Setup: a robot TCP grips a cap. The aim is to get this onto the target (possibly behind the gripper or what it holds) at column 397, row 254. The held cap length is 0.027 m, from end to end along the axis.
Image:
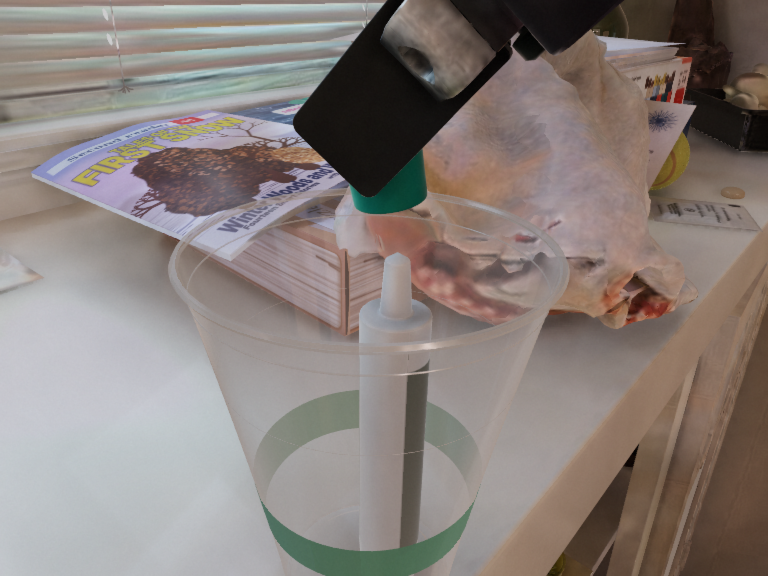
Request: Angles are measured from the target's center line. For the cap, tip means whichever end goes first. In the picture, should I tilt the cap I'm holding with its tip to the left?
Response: Yes

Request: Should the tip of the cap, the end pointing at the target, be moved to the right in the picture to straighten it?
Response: No

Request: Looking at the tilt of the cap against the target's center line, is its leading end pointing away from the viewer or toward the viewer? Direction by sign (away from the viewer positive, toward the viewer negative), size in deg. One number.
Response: -1

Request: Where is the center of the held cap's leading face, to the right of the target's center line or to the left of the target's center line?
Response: left

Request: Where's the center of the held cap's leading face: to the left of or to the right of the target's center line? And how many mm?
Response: left, 1.9 mm
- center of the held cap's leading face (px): (391, 201)
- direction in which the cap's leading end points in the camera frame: [0.17, 0.89, 0.42]
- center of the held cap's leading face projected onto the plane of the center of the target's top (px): (389, 254)
